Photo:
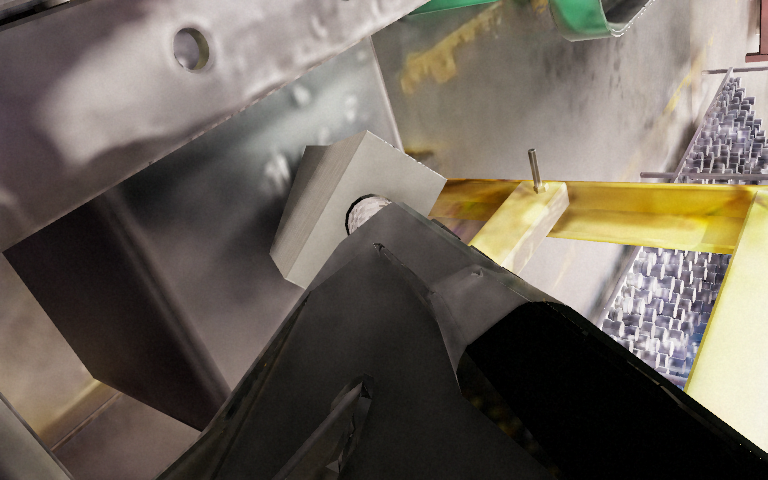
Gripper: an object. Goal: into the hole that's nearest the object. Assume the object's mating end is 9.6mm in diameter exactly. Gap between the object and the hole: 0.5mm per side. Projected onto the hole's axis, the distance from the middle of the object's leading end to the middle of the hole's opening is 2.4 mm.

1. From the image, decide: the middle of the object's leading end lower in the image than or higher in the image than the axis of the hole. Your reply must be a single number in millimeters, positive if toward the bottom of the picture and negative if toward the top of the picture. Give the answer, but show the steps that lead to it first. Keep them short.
Leading end at [374, 221], hole at [373, 222]
Gap along the axis ≈ 2.4 mm
Pushed straight in, it lands at [371, 220]
Its miss has a component of 1.7 px toward the top of the picture
Scale that way ≈ 5.33 px/mm
Offset = 1.7 / 5.33 = 0.3 mm
Answer: -0.3

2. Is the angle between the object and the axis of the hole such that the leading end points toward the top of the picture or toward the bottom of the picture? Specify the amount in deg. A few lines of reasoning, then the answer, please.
Leading end at [374, 221]
10 mm back along its center line: [380, 237]
If it were straight, that would be at [388, 224]
The difference has a component of 12.0 px toward the bottom of the picture
At about 5.98 px/mm, that's 12.0 / 5.98 = 2.0 mm
Its back end leans asin(2.0 / 10) = 12° that way, so its leading end points toward the top of the picture
Answer: Up, 12 degrees
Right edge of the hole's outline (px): [401, 222]
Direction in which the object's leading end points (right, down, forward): [-0.12, -0.29, 0.95]
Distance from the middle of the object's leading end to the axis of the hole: 0.5 mm
